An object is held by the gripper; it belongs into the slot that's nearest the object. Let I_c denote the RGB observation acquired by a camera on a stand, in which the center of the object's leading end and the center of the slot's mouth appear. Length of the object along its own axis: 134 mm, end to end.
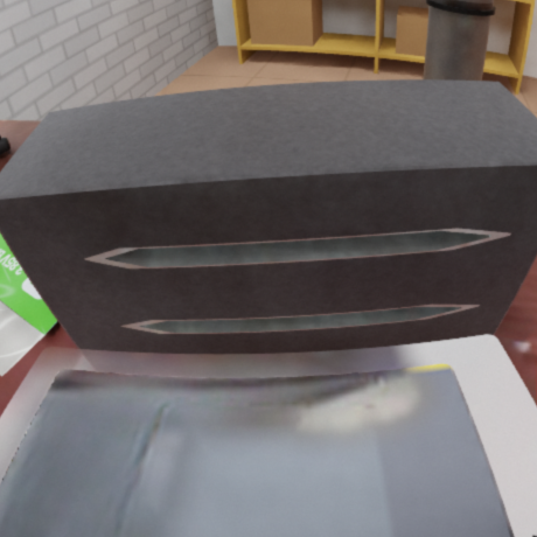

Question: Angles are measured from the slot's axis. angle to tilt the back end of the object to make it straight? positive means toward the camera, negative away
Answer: -15°
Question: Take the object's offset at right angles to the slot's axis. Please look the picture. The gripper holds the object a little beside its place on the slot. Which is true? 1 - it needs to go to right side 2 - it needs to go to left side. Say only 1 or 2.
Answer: 1
